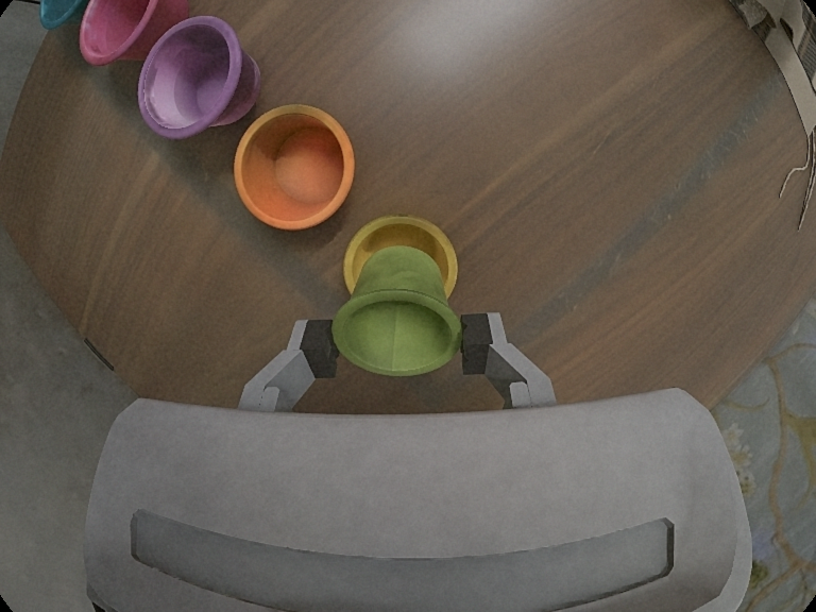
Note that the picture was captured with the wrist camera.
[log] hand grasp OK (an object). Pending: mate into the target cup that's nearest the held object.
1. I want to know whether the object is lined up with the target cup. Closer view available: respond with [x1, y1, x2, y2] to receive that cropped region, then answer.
[280, 180, 480, 380]
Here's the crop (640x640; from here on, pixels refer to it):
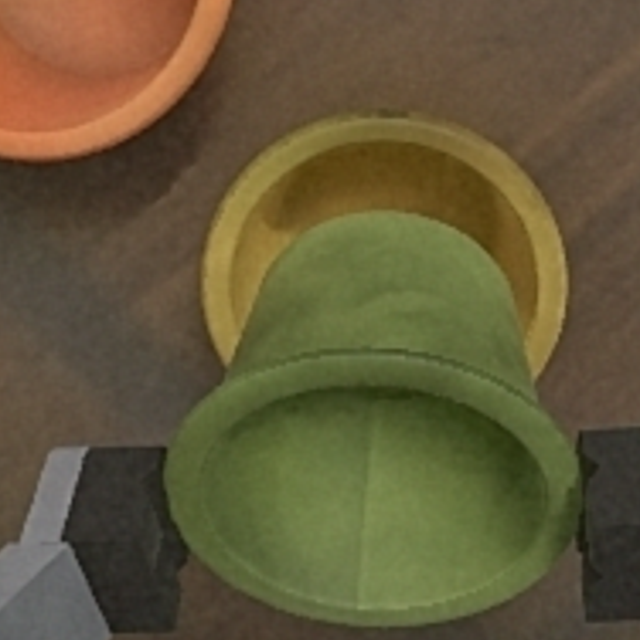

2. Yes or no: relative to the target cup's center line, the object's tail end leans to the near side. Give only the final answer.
No

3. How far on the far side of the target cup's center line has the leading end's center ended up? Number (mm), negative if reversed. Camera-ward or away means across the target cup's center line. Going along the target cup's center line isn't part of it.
-0.4

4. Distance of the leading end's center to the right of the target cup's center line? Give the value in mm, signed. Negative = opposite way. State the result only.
0.6

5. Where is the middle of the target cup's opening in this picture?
(382,295)

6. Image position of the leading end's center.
(385,312)

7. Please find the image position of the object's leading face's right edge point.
(513,321)

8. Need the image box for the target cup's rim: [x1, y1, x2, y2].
[229, 143, 538, 433]

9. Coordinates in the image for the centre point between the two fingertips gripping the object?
(375,464)

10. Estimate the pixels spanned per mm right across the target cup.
6.7

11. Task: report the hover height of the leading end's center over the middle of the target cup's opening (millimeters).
8.5

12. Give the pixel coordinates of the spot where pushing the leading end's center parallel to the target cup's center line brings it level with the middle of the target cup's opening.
(387,293)
